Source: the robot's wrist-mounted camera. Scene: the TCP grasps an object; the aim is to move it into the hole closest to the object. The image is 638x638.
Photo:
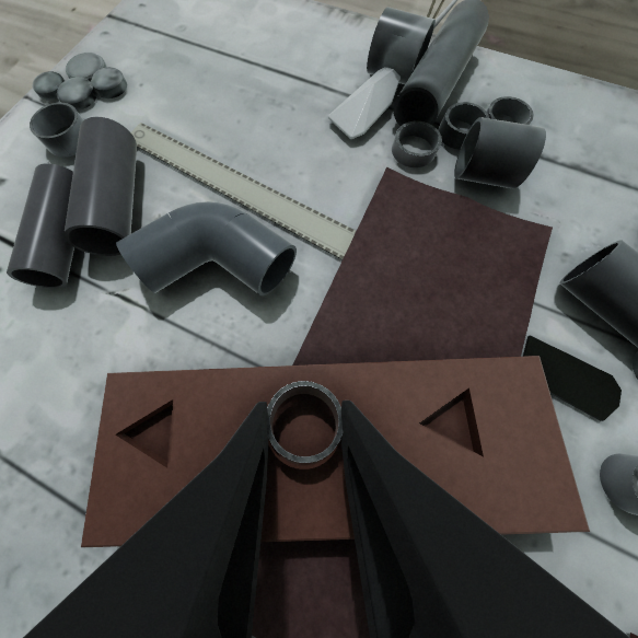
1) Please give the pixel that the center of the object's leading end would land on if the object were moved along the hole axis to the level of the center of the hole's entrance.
(304, 424)

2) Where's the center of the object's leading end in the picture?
(304, 425)

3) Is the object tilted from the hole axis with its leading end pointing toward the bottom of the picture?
yes

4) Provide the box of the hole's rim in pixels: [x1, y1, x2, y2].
[265, 389, 340, 469]

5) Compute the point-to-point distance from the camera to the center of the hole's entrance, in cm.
12.7 cm

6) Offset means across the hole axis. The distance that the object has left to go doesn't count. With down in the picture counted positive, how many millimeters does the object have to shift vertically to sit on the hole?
1.0 mm

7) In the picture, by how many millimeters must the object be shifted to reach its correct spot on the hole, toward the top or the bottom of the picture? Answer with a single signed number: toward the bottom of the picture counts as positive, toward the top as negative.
+1.0 mm

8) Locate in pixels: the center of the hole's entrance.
(303, 427)

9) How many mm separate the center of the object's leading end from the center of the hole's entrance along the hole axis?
Hard to tell when looking along the axis: probably 0 to 12 mm. A side view would settle it.

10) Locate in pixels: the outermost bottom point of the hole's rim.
(303, 469)
